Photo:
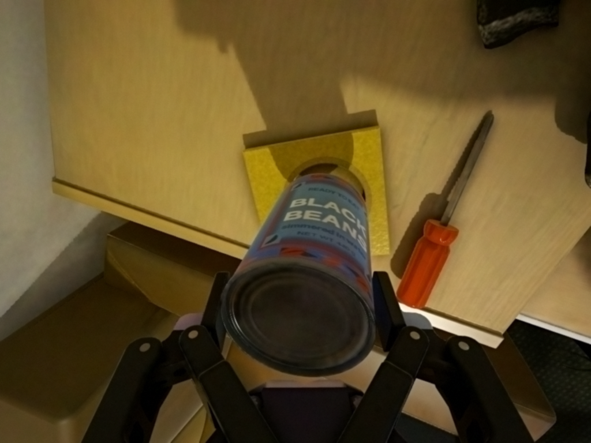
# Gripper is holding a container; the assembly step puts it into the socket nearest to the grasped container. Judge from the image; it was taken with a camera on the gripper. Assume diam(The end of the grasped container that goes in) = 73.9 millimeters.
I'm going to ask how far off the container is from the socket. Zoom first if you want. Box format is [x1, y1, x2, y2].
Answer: [180, 140, 430, 390]
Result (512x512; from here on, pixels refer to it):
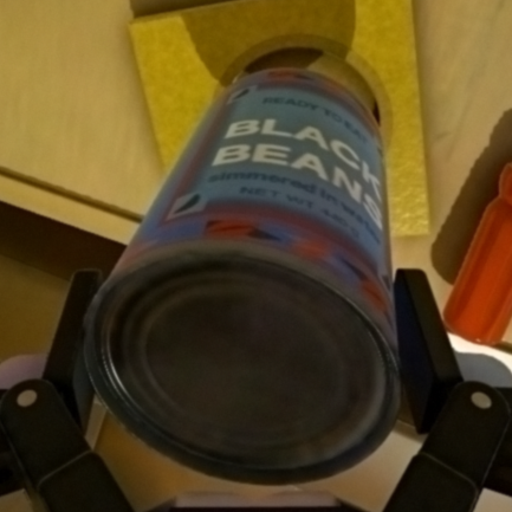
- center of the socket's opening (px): (298, 125)
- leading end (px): (288, 156)
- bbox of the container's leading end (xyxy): [197, 67, 384, 234]
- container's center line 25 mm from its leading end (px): (280, 189)
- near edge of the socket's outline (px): (323, 50)
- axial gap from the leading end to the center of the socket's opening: 50.3 mm
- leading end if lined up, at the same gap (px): (285, 166)
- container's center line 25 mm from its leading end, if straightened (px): (280, 182)
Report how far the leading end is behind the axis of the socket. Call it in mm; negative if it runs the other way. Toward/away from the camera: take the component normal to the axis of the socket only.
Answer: -4.3
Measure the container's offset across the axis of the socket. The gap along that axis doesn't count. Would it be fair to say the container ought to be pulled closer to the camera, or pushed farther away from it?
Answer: pushed
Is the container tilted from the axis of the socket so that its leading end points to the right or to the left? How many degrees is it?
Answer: left, 2°
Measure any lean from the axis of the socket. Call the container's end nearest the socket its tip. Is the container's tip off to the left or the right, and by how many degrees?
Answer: The left, 2°
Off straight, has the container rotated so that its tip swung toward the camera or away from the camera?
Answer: Toward the camera
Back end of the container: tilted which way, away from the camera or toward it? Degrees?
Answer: Away from the camera, 5°
